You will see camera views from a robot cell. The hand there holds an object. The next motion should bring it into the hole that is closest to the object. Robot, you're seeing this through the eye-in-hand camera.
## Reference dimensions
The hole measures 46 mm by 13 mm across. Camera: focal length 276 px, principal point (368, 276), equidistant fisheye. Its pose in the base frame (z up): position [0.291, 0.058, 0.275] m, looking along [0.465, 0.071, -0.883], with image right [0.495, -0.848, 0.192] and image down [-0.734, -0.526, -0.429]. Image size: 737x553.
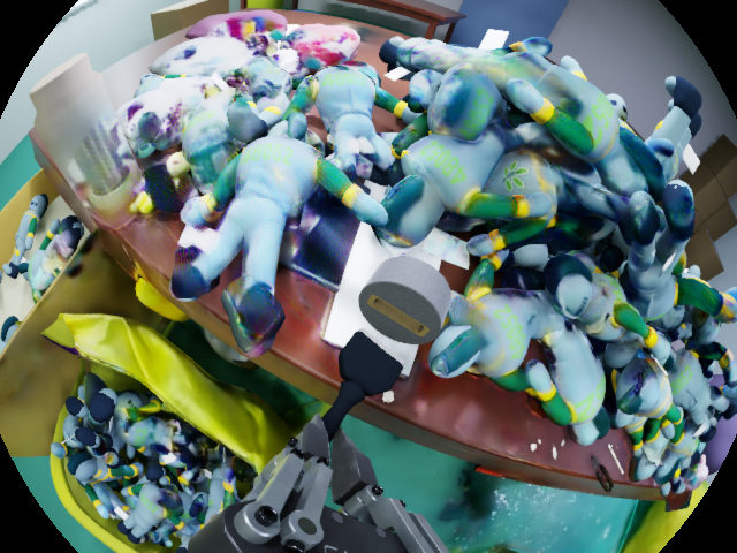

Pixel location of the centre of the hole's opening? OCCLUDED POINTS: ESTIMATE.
(398, 316)

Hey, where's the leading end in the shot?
(381, 346)

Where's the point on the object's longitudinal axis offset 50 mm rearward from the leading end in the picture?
(345, 400)

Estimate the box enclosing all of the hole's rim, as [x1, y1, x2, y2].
[371, 297, 425, 334]

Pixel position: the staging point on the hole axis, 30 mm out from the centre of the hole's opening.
(383, 344)

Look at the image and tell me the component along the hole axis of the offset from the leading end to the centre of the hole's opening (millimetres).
32 mm

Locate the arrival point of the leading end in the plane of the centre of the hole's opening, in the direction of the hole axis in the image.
(397, 316)

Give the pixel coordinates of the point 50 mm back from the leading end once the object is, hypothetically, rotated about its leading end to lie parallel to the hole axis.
(350, 402)

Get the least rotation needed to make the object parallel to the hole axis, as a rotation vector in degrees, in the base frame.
[1, 1, 4]

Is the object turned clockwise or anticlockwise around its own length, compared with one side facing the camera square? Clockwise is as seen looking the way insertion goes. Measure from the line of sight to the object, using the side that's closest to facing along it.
Clockwise

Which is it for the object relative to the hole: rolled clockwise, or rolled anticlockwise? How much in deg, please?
Clockwise, 8.1 degrees

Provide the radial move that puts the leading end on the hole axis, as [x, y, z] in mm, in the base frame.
[0.0, -0.1, -0.1]

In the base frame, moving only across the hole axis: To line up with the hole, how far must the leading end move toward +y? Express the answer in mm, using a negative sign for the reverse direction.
0

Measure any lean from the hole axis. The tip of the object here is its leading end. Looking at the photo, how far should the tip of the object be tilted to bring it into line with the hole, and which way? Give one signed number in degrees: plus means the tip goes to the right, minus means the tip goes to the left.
-4.0°

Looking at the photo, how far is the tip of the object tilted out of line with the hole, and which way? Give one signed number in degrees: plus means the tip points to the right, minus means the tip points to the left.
4.0°
